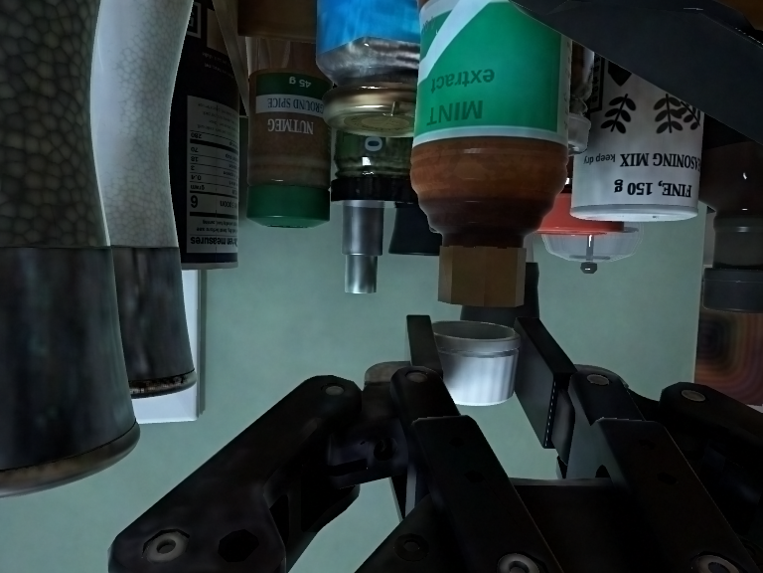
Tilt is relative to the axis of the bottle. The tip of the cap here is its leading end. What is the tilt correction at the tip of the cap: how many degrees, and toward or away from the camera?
3° away from the camera
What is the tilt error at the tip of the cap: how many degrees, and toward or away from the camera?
3° toward the camera
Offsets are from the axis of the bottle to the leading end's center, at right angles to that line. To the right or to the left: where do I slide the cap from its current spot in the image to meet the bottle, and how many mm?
To the right, 2.5 mm
